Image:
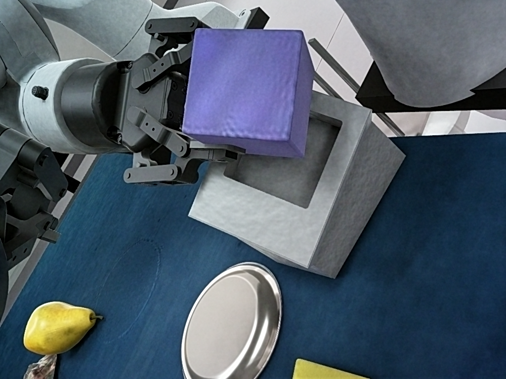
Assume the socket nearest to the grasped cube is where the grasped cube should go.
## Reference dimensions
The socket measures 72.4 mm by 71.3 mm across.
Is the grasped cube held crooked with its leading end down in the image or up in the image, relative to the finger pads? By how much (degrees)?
1° up

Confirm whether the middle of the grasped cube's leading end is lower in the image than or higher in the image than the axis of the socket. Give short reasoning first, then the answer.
Leading end at [264, 110], socket at [281, 149]
Gap along the axis ≈ 1.3 mm
Pushed straight in, it lands at [264, 110]
Its miss has a component of 39.1 px up in the image
Scale that way ≈ 1.27 px/mm
Offset = 39.1 / 1.27 = 30.8 mm
Final answer: Higher

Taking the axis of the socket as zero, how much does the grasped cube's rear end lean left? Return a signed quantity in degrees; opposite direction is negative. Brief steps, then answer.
Leading end at [264, 110]
50 mm back along its center line: [249, 92]
If it were straight, that would be at [248, 91]
The difference has a component of 0.4 px right
At about 1.44 px/mm, that's 0.4 / 1.44 = 0.3 mm
Its rear end leans asin(0.3 / 50) = 0° that way
Final answer: 0

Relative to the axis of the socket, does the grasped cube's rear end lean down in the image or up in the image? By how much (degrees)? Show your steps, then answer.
Leading end at [264, 110]
50 mm back along its center line: [249, 92]
If it were straight, that would be at [248, 91]
The difference has a component of 0.7 px down in the image
At about 1.45 px/mm, that's 0.7 / 1.45 = 0.5 mm
Its rear end leans asin(0.5 / 50) = 1° that way, so its leading end points up in the image
Final answer: 1° down

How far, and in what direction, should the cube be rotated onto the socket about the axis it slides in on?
15 degrees clockwise

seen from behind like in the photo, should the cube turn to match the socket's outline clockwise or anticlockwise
clockwise

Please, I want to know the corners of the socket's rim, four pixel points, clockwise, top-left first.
[256, 91], [343, 121], [307, 209], [222, 175]

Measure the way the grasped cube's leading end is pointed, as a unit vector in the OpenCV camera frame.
[0.23, 0.08, 0.97]

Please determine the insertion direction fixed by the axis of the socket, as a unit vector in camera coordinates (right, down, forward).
[0.24, 0.09, 0.97]

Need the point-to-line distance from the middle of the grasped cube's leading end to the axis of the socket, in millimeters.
33.3
